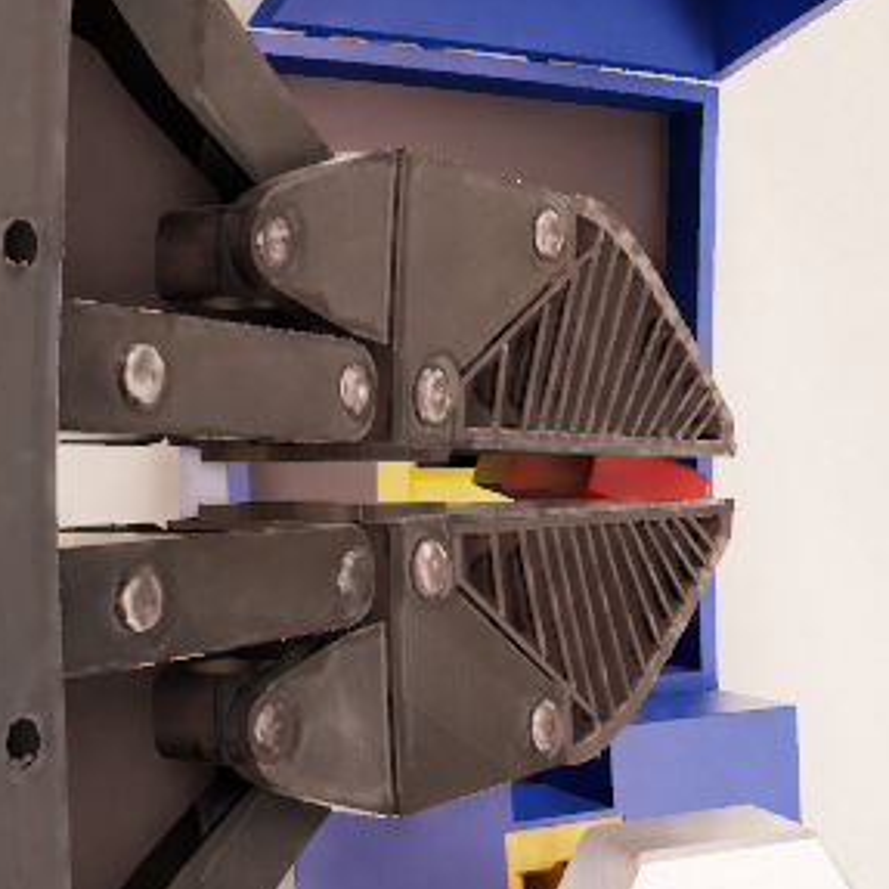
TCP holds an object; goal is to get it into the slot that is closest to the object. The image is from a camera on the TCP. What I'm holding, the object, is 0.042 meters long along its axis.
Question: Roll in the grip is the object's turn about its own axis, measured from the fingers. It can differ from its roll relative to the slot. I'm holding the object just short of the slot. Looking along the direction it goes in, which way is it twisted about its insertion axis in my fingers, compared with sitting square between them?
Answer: Clockwise
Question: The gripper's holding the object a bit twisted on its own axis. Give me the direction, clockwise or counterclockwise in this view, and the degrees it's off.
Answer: Clockwise, 19.4°
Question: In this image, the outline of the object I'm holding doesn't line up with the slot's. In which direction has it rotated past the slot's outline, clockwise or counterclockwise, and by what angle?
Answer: Clockwise, 20.2°.
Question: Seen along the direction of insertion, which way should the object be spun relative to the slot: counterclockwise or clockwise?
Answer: It should be spun counterclockwise.
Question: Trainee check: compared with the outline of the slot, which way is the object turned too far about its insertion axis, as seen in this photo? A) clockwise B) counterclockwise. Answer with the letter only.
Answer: A
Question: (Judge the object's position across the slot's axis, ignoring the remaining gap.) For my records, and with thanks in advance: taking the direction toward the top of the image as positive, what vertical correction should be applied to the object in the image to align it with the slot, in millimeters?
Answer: +4.8 mm
